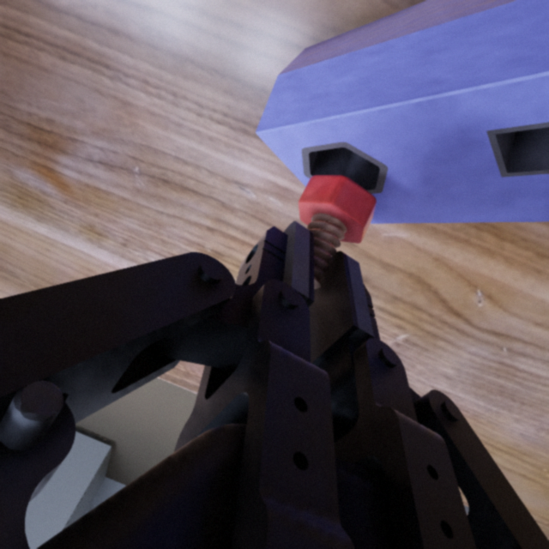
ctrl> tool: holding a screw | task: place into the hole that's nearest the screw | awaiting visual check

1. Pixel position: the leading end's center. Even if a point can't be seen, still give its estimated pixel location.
[344, 193]

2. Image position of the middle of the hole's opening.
[343, 171]

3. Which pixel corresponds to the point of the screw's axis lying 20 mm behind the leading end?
[319, 244]

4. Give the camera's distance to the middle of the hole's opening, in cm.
14.7 cm

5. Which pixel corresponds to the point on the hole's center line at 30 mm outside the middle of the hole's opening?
[317, 251]

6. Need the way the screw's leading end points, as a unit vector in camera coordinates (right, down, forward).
[0.44, -0.86, 0.26]

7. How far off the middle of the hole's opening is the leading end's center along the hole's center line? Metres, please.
0.0077 m

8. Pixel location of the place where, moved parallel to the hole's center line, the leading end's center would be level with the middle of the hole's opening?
[350, 173]

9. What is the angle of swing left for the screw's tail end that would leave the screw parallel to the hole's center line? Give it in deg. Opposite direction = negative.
-8

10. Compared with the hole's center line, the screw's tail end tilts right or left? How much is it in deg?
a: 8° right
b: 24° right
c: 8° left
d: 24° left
c

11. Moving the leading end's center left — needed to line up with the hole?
Yes

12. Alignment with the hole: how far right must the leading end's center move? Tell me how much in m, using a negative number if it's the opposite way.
-0.0026

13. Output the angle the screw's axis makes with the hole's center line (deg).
8°
